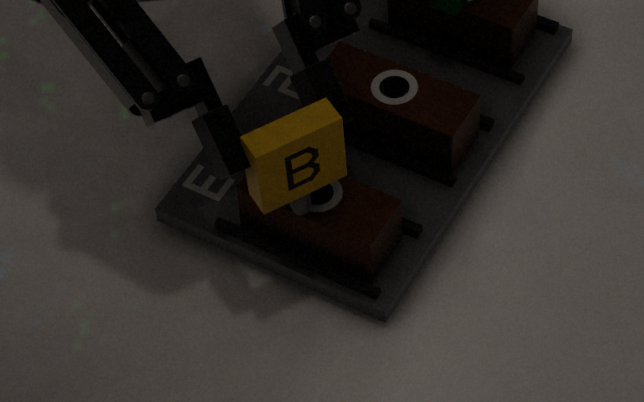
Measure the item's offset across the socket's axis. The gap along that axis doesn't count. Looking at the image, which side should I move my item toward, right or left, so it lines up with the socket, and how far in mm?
Right, 5 mm

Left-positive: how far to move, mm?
-5 mm

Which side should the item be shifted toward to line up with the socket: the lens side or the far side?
the far side

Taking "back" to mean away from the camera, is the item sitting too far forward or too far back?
too far forward
